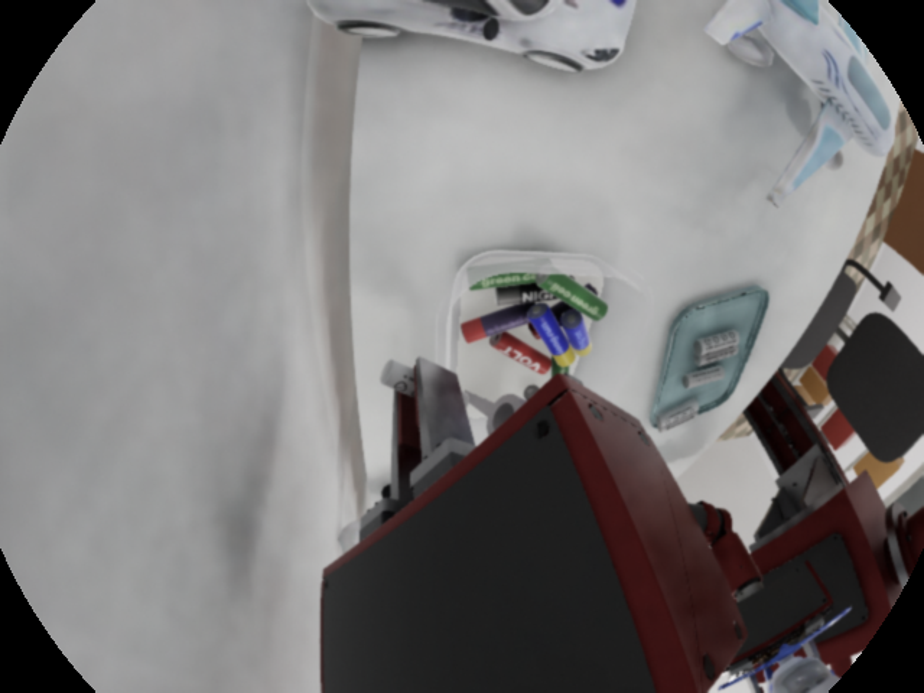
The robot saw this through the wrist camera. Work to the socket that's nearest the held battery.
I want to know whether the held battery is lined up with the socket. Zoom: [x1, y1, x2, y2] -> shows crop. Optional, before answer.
[380, 310, 580, 510]
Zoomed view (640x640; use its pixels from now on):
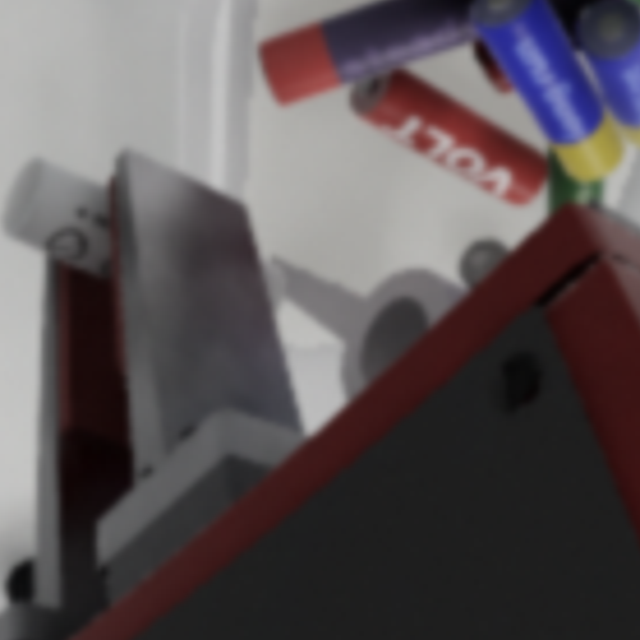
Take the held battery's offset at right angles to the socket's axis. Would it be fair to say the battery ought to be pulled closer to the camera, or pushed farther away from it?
pushed
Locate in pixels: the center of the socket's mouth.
[393, 344]
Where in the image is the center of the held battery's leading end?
[269, 303]
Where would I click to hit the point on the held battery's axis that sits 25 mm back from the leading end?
[151, 253]
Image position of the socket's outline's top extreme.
[411, 297]
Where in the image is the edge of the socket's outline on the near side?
[422, 356]
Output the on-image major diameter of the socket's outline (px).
101
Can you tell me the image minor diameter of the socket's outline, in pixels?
61
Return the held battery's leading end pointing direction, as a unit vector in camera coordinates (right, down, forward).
[0.79, 0.41, 0.45]
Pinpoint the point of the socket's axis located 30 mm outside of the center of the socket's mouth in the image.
[273, 295]
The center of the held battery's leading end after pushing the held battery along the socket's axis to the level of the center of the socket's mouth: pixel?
[407, 358]
